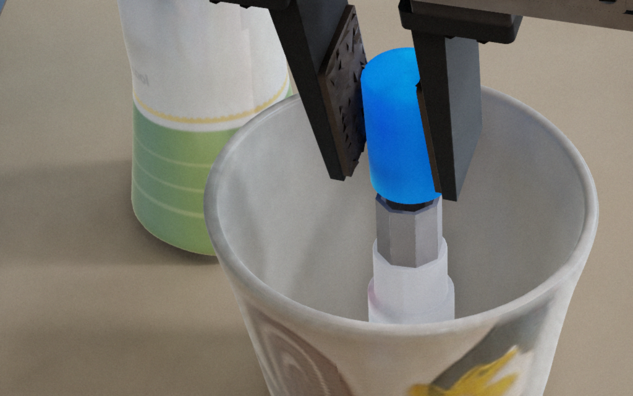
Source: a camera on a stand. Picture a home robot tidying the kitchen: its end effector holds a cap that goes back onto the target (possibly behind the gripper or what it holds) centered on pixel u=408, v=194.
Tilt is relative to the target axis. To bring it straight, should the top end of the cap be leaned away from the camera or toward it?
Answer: Lean it 5 degrees away from the camera.
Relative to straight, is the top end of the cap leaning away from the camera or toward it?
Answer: It leans 5 degrees toward the camera.
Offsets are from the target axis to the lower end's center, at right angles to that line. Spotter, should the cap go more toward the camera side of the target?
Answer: Yes
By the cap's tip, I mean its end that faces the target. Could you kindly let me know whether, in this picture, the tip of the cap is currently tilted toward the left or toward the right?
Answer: The tip is tilted toward the right.
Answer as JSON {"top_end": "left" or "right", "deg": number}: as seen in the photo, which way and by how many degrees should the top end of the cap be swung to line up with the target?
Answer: {"top_end": "right", "deg": 2}
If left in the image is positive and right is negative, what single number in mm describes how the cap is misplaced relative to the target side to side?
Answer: -1.3 mm
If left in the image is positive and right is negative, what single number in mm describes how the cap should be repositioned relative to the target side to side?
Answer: +1.3 mm
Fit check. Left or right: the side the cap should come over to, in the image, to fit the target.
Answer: Left
